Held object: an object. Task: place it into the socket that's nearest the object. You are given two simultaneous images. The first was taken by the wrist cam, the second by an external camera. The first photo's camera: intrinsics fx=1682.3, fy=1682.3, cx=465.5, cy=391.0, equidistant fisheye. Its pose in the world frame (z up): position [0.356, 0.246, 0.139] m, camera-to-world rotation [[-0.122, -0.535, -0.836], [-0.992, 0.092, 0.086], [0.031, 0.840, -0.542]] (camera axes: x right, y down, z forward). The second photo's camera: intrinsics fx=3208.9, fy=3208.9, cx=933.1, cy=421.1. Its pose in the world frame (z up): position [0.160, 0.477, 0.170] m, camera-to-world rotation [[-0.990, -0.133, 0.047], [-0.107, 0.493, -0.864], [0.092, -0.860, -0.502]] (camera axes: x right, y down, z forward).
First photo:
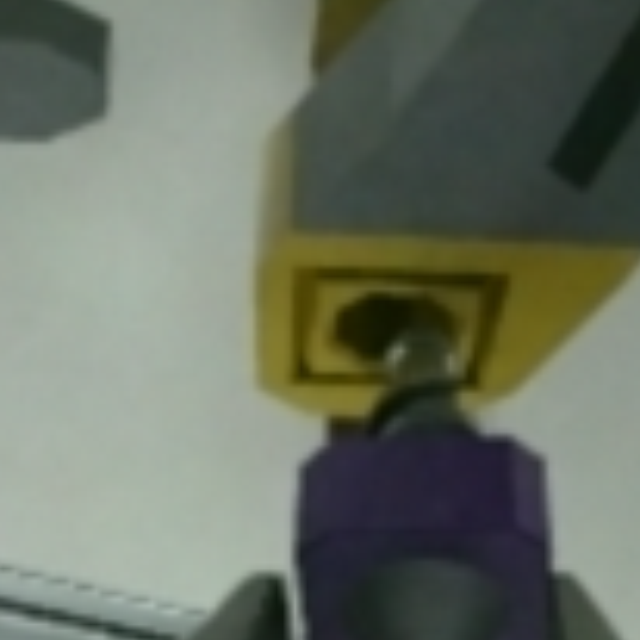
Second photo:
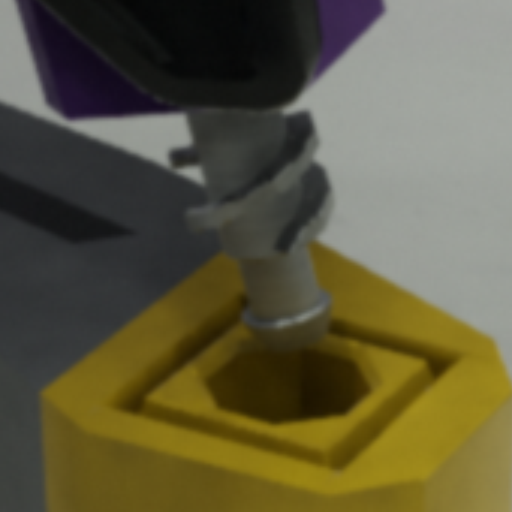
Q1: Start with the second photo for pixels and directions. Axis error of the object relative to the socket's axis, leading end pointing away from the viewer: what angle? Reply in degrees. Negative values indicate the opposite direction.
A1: -5.8

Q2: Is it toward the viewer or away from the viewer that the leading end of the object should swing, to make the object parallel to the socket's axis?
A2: Away

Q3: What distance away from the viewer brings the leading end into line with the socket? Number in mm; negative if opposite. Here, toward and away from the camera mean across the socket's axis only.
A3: -2.7

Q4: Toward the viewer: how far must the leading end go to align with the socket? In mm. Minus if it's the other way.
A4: +2.7
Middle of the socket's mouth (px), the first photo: (393, 333)
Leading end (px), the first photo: (421, 345)
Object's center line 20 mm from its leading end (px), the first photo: (423, 493)
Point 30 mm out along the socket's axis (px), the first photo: (396, 610)
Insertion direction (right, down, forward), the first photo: [-0.03, -0.84, 0.54]
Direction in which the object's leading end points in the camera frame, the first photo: [-0.03, -0.68, 0.73]
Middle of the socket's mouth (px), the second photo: (288, 377)
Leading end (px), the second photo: (295, 339)
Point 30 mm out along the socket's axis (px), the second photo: (284, 17)
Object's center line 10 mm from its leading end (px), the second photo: (263, 222)
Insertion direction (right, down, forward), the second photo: [-0.09, 0.86, 0.50]
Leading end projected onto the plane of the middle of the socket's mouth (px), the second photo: (295, 360)
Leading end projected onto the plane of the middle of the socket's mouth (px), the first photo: (421, 329)

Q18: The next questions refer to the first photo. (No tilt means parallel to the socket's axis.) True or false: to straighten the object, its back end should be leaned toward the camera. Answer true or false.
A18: false

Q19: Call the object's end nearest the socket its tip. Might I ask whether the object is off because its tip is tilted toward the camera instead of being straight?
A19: No

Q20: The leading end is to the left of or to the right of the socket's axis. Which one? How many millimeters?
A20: Right, 2.7 mm

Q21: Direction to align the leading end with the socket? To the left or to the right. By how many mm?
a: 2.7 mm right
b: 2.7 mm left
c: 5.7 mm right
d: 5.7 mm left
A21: b
